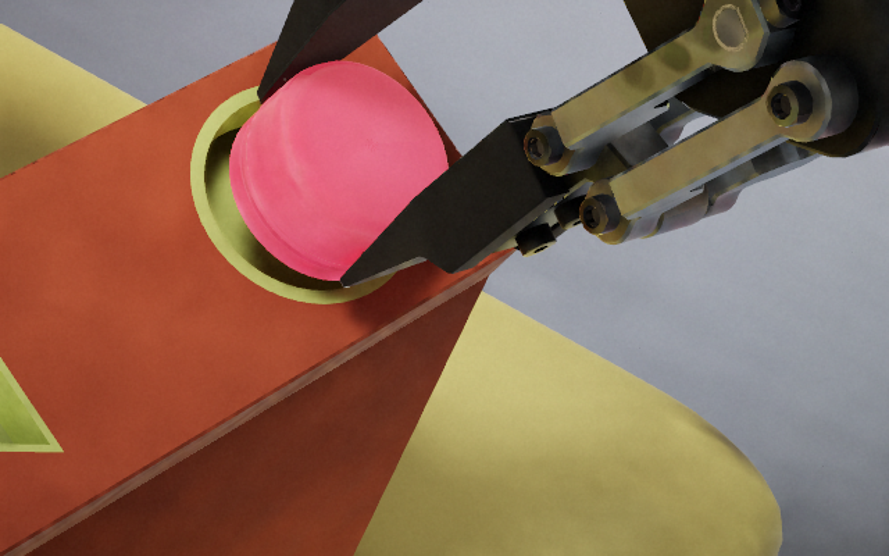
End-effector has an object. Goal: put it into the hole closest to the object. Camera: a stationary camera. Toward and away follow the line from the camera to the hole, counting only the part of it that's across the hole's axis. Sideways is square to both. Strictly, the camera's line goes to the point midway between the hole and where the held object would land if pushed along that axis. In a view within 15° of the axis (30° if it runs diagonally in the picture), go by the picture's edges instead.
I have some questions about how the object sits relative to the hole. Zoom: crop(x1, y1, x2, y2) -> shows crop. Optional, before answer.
crop(100, 50, 440, 390)
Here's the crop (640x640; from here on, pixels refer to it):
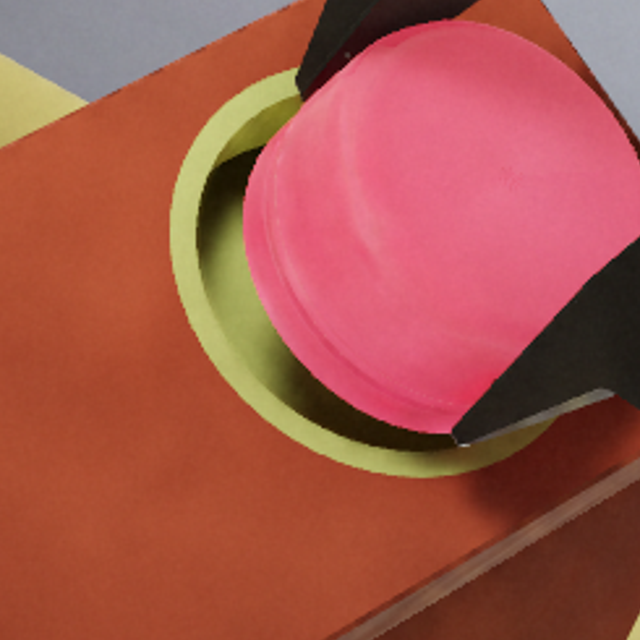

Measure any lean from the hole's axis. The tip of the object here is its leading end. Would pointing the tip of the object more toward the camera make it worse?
Yes

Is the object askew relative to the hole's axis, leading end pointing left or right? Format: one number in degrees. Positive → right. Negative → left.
-5.5

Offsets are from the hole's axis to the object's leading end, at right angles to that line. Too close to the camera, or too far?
Too close.

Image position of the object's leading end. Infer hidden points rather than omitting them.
(401, 268)

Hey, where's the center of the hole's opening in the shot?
(386, 266)

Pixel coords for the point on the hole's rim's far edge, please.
(494, 143)

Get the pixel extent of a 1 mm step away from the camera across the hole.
9.5

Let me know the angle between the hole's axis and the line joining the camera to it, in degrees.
33.9

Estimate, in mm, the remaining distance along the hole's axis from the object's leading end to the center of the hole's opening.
4.5 mm

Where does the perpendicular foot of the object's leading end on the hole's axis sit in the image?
(405, 244)

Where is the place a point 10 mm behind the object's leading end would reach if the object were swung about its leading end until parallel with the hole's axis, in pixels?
(444, 219)
